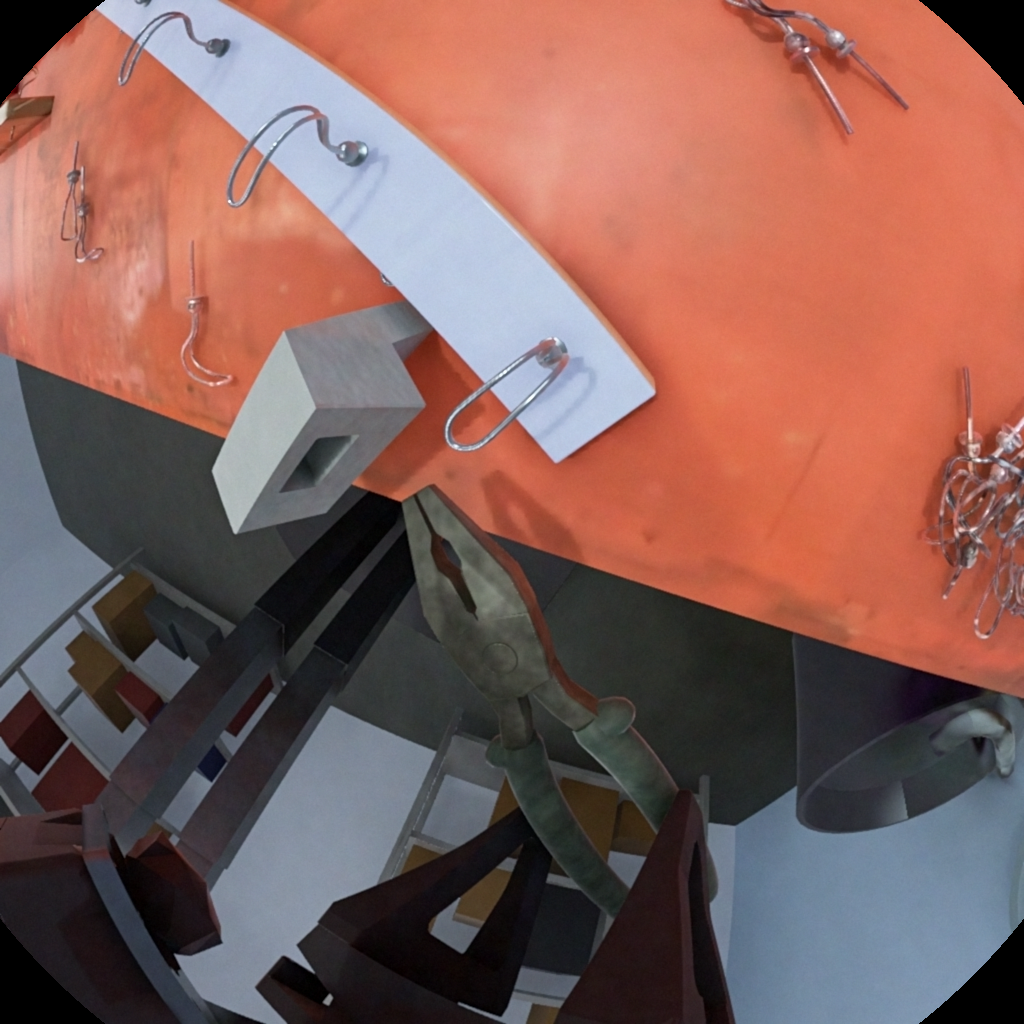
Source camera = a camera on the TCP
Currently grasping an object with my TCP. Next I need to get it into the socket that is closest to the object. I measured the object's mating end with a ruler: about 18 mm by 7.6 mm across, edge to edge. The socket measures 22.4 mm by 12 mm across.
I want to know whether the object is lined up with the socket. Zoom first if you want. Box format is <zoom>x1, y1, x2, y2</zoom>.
<zoom>160, 320, 650, 810</zoom>
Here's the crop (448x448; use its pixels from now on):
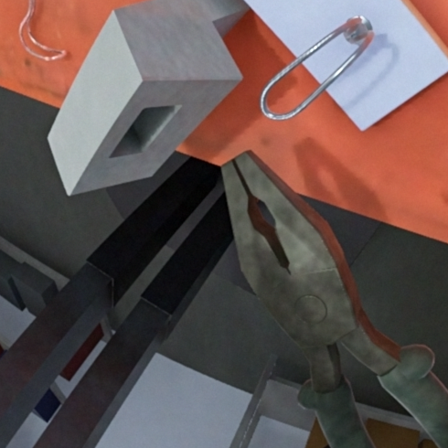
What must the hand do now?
Tilt the object's back end 10° closer to the camera, pivoting on its leading end. Turn it 17° counterclockwise, as seen from its back end. Shift the object 18.6 mm left and 7.1 mm closer to the camera. Then push it straight in.
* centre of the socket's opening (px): (143, 132)
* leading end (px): (235, 157)
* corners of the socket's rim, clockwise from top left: (143, 107), (183, 104), (143, 152), (107, 158)
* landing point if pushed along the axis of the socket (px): (210, 109)
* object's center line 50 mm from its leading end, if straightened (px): (331, 325)
